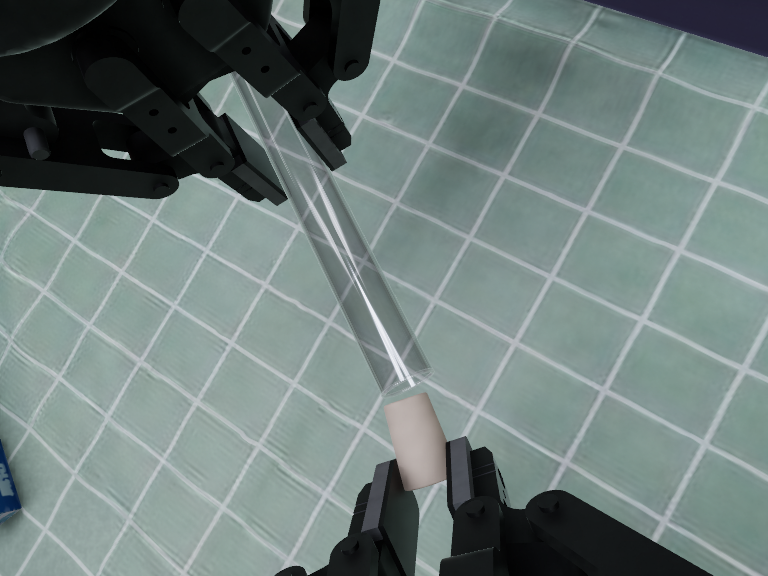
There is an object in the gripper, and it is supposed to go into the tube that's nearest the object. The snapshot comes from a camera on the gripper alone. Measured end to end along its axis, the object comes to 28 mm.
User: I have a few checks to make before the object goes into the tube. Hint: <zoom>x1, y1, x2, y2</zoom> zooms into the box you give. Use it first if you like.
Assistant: <zoom>310, 340, 480, 510</zoom>
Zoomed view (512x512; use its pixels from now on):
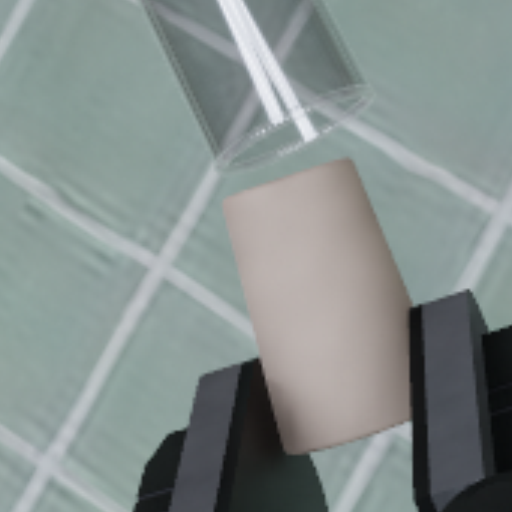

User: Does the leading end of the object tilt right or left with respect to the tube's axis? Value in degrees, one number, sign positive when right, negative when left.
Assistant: 8

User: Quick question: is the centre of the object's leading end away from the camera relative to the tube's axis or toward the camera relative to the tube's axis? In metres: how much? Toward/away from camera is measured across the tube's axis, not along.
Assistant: away, 0.0019 m

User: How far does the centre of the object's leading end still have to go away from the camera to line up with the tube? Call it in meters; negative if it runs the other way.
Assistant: -0.0019

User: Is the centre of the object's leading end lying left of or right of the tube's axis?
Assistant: left

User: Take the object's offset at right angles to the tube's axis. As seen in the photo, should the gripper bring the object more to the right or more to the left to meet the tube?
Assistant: It should bring it more to the right.

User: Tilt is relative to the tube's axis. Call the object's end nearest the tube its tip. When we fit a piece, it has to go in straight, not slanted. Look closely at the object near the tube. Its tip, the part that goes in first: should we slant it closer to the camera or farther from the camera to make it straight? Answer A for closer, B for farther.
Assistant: B
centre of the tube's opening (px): [297, 136]
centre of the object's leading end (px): [285, 177]
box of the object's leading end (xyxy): [219, 155, 351, 199]
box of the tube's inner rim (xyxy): [228, 98, 366, 172]
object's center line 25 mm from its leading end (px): [359, 400]
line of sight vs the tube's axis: 80 deg
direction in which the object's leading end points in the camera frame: [-0.31, -0.93, 0.21]
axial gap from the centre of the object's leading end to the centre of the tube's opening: 0.0032 m
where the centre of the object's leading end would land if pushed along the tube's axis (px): [273, 151]
